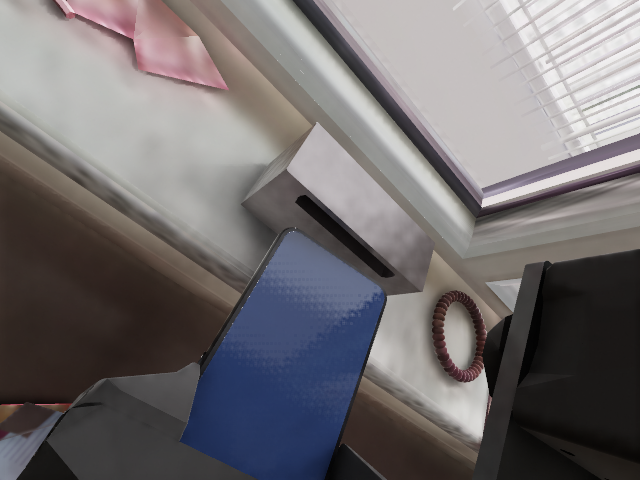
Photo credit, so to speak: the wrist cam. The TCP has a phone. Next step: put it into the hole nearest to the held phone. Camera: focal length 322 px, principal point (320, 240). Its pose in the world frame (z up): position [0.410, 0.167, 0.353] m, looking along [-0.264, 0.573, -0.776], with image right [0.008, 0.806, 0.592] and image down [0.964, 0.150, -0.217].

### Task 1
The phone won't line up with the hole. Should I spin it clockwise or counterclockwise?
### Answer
Spin it 12° clockwise.
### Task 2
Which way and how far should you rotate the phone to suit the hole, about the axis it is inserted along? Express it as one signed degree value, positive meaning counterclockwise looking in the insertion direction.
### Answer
-12°
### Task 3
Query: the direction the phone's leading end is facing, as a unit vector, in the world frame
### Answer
[-0.86, 0.50, -0.01]
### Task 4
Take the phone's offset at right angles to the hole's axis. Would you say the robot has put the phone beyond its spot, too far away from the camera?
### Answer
Yes
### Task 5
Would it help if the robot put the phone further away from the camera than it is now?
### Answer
No
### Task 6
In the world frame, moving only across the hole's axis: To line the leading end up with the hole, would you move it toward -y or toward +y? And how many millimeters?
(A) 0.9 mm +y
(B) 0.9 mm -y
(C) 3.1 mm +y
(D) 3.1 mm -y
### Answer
D
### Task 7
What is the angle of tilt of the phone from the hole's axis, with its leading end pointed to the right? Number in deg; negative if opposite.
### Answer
1
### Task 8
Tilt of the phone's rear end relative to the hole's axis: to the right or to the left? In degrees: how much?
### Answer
left, 1°
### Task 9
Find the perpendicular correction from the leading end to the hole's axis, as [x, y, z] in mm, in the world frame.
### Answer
[-1.7, -3.1, 5.9]
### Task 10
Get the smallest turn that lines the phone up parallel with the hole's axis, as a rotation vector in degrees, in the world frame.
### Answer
[0, 0, 1]
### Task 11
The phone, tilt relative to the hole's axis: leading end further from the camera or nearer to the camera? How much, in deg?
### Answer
further, 1°
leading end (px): (339, 258)
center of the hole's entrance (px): (347, 240)
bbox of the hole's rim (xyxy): [296, 194, 392, 277]
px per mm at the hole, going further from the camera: 0.9
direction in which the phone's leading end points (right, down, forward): [0.39, -0.76, 0.52]
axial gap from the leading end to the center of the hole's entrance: 9.4 mm
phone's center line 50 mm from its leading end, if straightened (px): (304, 337)
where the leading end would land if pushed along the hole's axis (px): (345, 245)
